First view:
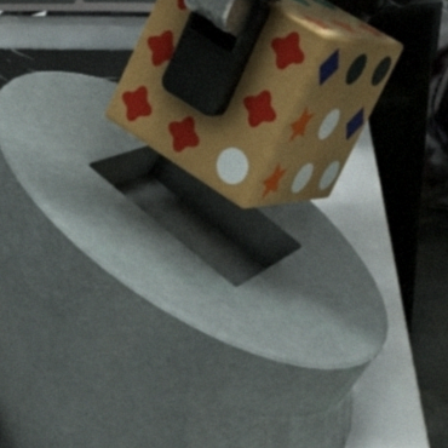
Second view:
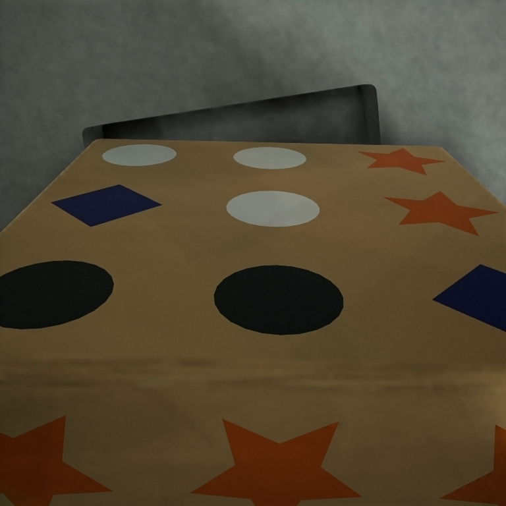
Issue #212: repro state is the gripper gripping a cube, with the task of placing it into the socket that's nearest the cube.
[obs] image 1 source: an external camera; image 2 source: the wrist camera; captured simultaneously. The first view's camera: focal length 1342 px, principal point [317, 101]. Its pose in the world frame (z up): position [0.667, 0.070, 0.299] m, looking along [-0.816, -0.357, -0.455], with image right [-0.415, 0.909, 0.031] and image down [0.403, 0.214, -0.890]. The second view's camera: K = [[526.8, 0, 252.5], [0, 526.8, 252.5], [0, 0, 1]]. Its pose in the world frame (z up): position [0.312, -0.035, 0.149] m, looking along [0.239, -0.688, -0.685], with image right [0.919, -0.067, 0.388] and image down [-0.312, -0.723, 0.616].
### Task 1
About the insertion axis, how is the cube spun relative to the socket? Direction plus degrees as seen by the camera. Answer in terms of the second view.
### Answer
CW 10°
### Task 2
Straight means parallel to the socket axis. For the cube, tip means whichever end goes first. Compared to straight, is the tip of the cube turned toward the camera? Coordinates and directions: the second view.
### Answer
Yes
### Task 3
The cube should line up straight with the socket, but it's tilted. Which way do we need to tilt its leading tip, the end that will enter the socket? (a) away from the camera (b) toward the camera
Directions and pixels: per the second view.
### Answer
a
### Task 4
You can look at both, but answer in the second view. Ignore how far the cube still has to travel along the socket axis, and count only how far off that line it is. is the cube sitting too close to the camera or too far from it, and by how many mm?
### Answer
too far from the camera, 3.0 mm
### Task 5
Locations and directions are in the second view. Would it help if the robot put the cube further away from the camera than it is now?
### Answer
No
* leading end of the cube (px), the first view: [219, 159]
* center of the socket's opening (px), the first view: [200, 207]
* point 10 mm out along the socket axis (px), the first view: [216, 183]
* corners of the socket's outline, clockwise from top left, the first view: [86, 164], [170, 138], [303, 246], [235, 287]
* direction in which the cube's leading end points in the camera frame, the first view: [-0.43, 0.88, 0.21]
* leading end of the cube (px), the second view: [263, 290]
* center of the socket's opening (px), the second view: [248, 247]
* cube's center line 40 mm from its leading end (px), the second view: [266, 462]
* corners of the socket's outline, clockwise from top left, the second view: [79, 127], [376, 82], [395, 350], [142, 384]
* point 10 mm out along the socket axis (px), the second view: [248, 262]
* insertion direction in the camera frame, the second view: [-0.01, -0.31, 0.95]
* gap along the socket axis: 18.0 mm
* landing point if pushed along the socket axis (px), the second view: [261, 259]
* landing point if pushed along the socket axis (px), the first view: [190, 202]
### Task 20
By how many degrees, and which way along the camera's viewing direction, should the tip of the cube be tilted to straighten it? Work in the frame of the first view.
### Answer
4° away from the camera
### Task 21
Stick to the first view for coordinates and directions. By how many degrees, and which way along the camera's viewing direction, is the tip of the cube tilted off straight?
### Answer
4° toward the camera
